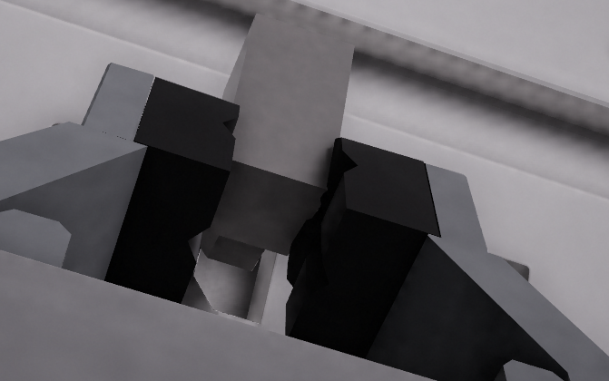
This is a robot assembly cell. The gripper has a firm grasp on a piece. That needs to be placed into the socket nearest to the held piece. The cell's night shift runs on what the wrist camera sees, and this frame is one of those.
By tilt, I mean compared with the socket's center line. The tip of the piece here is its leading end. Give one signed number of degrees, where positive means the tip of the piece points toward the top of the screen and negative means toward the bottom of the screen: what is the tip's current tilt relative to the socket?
-9

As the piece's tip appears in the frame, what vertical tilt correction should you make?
Tip tilted up

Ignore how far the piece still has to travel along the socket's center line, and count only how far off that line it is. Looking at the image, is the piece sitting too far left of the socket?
Yes

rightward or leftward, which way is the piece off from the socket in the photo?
leftward

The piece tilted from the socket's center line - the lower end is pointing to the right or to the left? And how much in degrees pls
left, 2 degrees

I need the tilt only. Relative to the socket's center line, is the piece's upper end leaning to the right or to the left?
right

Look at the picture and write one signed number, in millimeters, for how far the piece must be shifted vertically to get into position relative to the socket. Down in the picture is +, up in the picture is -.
+3.9 mm

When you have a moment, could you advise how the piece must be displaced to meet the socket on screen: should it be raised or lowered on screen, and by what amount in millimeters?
Lowered, 3.9 mm
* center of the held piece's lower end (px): (234, 208)
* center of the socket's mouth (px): (241, 245)
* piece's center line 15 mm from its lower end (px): (265, 148)
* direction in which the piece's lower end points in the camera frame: [-0.26, 0.56, 0.79]
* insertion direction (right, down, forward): [-0.23, 0.42, 0.88]
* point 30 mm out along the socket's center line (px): (304, 163)
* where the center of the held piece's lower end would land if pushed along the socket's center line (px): (228, 217)
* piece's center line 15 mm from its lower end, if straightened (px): (262, 166)
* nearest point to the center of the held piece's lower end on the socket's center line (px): (247, 237)
